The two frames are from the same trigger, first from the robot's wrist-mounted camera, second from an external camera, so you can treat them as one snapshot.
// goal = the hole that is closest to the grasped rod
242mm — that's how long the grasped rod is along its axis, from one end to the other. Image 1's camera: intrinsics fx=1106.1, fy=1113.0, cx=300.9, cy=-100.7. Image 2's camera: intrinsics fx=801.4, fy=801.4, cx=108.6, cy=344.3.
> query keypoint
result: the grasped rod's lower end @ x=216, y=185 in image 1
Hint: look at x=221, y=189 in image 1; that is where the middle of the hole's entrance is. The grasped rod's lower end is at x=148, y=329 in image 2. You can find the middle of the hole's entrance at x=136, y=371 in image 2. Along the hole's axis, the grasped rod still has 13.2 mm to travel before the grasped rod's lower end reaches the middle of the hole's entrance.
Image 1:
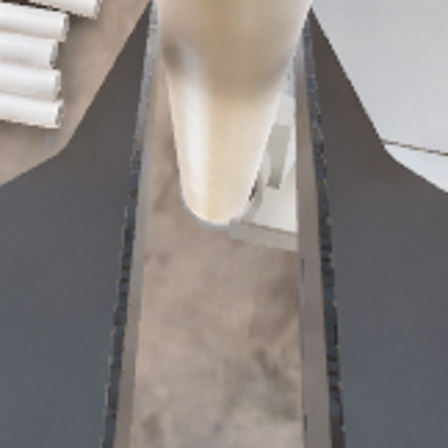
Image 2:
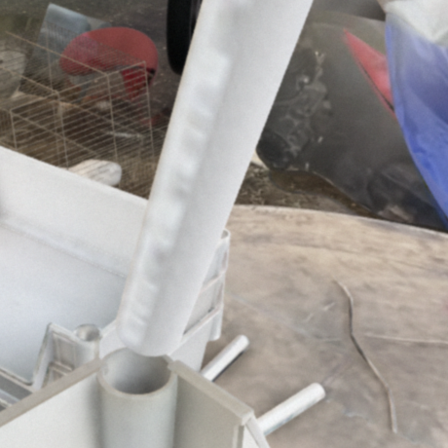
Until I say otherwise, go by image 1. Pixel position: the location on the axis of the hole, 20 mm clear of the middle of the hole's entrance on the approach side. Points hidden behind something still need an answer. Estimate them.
x=212, y=207

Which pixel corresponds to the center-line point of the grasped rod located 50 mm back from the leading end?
x=220, y=145

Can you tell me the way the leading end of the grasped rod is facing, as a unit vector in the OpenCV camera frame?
[-0.08, 0.37, 0.93]

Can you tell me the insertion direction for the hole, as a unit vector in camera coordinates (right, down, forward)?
[0.02, 0.08, 1.00]

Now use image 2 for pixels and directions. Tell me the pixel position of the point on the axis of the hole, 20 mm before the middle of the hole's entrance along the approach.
x=137, y=297

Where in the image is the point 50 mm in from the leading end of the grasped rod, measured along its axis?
x=209, y=143

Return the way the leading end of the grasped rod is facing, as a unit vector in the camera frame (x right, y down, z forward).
[-0.16, 0.58, 0.80]

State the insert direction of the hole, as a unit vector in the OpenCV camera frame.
[0.02, 0.78, 0.62]

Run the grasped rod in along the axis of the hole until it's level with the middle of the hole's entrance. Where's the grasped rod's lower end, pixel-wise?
x=147, y=376

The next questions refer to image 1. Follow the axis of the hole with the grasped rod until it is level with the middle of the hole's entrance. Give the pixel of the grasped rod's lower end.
x=222, y=175

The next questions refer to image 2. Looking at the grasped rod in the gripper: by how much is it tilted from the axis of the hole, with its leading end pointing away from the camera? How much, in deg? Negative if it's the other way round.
+15

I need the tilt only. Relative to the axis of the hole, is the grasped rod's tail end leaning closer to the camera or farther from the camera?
Closer

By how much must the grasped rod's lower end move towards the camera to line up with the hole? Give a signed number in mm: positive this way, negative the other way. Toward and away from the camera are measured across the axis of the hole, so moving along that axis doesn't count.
-1.8

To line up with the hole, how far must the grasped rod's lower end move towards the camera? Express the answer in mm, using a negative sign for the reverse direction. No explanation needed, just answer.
-1.8

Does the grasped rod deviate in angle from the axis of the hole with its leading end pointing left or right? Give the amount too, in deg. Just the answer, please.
Left, 11°

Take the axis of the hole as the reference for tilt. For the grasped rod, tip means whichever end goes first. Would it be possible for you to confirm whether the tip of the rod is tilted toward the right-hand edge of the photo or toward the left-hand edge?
It is tilted toward the left-hand edge.

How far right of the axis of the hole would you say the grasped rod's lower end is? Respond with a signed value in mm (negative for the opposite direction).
+2.3

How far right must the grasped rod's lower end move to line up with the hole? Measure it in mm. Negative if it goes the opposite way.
-2.3

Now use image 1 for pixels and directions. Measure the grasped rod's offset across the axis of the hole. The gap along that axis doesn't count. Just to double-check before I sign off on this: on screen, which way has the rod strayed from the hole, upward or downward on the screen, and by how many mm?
Upward, 3.0 mm

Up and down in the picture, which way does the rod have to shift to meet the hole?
Down
